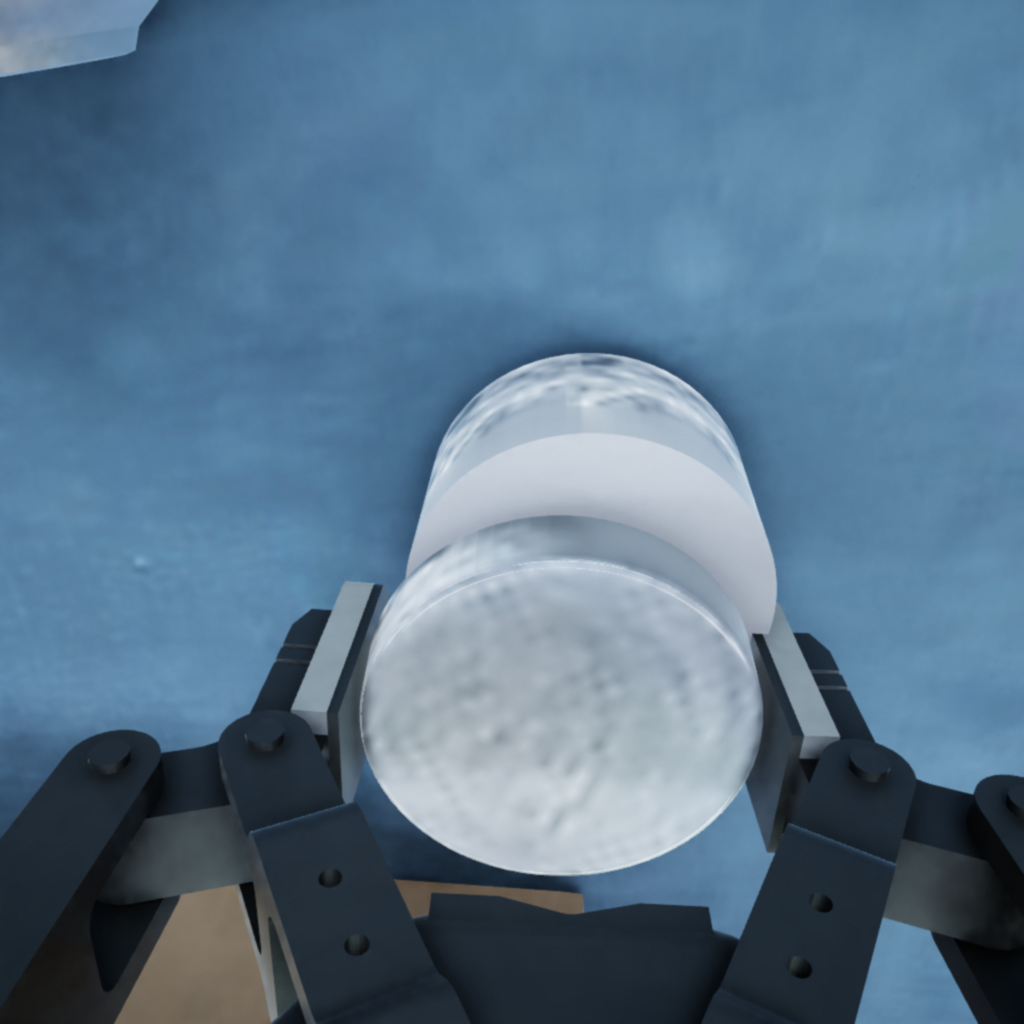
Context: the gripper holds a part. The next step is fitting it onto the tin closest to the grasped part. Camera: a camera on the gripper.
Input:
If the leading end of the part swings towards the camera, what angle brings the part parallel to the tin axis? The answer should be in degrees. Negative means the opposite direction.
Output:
1
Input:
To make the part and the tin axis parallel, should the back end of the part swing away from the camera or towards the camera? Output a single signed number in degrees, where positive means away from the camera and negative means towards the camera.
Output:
1
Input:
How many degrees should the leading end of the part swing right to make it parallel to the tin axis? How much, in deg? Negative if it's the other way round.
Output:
1
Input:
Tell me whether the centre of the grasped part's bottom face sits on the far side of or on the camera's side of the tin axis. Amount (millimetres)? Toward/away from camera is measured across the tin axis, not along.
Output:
13.1 mm to the far side
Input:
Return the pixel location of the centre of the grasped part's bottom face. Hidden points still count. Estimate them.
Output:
(559, 683)
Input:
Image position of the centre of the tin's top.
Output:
(588, 602)
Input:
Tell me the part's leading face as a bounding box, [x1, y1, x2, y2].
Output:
[368, 515, 752, 824]
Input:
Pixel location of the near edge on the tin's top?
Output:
(590, 431)
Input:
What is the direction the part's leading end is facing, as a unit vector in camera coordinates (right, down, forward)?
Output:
[0.03, -0.46, 0.89]
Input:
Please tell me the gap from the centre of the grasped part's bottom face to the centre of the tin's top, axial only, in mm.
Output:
3.9
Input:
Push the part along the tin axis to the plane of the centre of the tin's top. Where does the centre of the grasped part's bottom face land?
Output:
(559, 668)
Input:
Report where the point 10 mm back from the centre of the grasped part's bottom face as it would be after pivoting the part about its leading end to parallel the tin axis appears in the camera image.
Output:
(558, 725)
